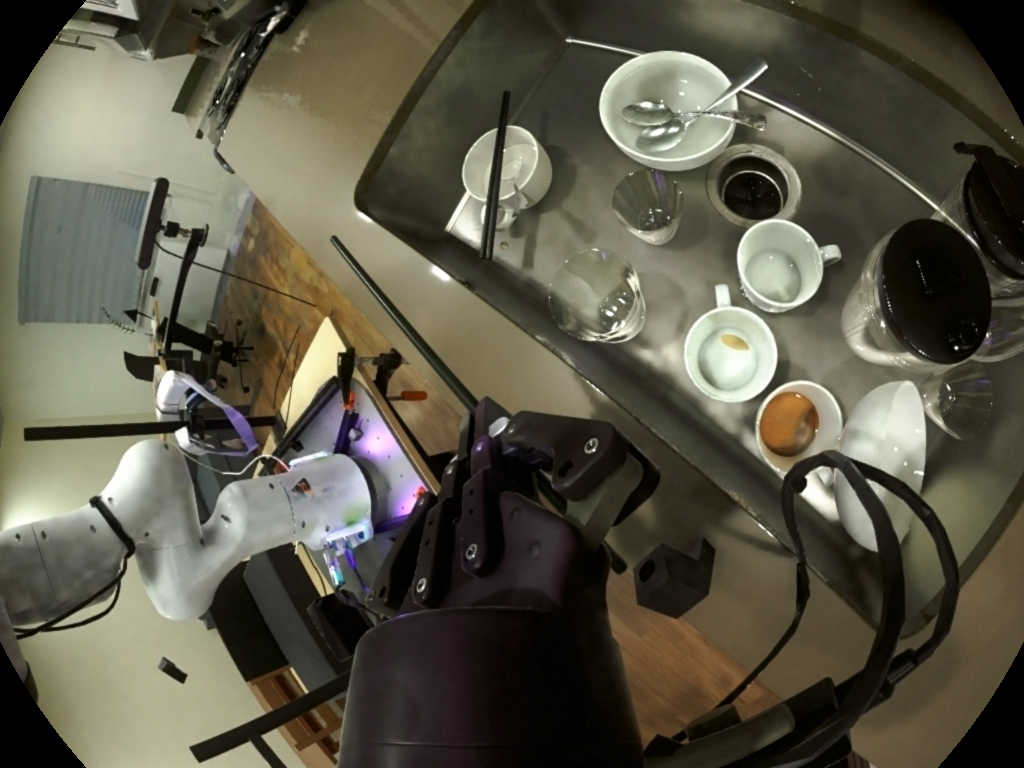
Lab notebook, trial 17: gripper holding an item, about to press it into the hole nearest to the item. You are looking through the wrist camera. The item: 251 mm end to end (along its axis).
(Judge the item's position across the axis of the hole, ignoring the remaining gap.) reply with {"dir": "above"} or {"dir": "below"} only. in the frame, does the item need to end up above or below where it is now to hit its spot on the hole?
{"dir": "above"}
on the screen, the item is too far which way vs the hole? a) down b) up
a
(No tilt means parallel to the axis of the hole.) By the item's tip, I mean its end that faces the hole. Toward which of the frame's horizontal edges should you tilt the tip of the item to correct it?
Toward the top edge
